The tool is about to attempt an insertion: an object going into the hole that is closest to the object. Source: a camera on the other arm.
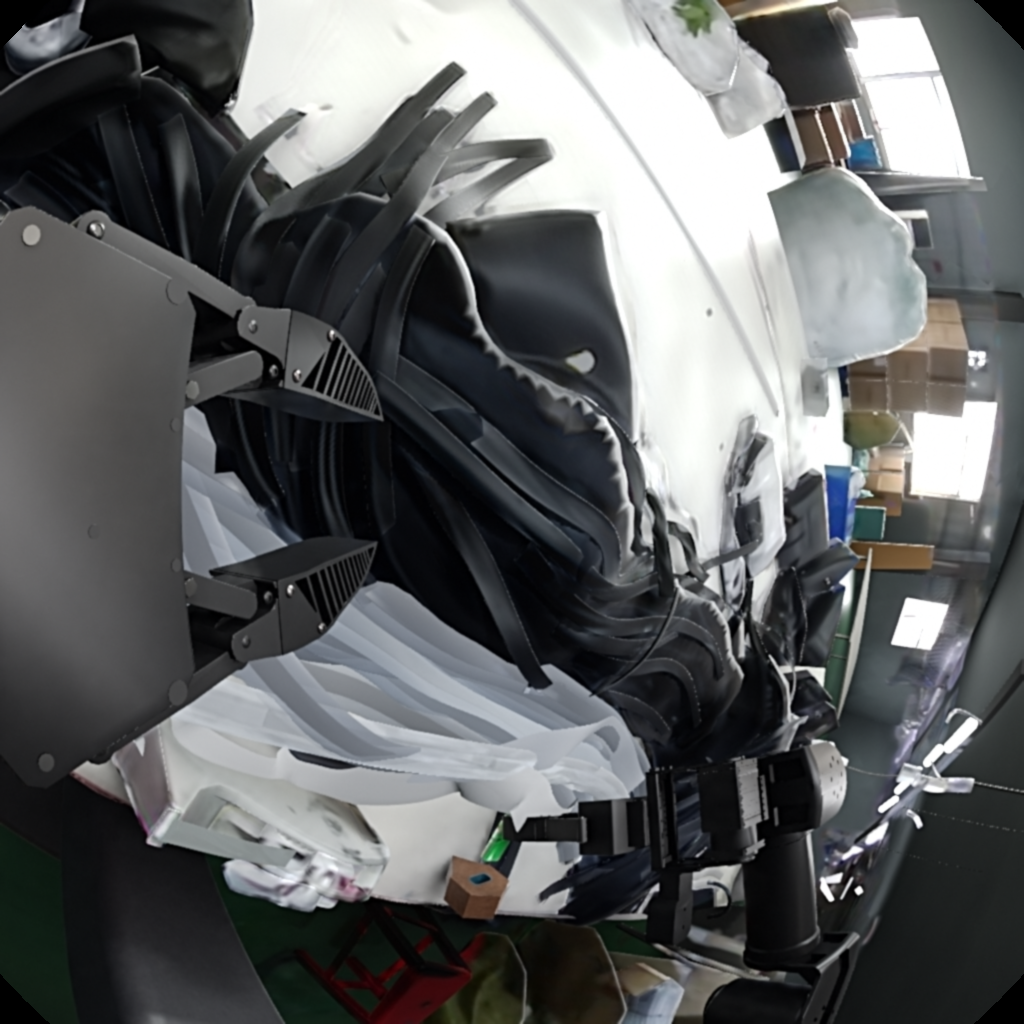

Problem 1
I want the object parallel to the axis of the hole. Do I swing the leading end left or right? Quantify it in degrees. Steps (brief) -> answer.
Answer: Leading end at (488, 859)
30 mm back along its center line: (500, 840)
If it were straight, that would be at (495, 840)
The difference has a component of 5.0 px right
At about 0.89 px/mm, that's 5.0 / 0.89 = 5.6 mm
Its rear end leans asin(5.6 / 30) = 11° that way, so its leading end points left
Final answer: 11° right

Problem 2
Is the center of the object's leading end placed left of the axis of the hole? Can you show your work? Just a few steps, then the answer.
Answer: Leading end at (488, 859), hole at (480, 878)
Gap along the axis ≈ 30.7 mm
Pushed straight in, it lands at (482, 878)
Its miss has a component of 1.5 px right
Scale that way ≈ 0.86 px/mm
Offset = 1.5 / 0.86 = 1.7 mm
Final answer: No

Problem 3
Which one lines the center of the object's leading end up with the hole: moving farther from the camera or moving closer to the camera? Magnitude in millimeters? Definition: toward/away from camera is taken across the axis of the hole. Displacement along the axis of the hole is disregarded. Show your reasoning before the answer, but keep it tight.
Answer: Leading end at (488, 859), hole at (480, 878)
Gap along the axis ≈ 30.7 mm
Pushed straight in, it lands at (482, 878)
Its miss has a component of 1.2 px farther from the camera
Scale that way ≈ 0.48 px/mm
Offset = 1.2 / 0.48 = 2.5 mm
Final answer: 2.5 mm closer
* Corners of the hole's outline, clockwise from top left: (468, 878), (484, 872), (492, 879), (476, 885)
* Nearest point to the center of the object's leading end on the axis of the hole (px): (486, 860)
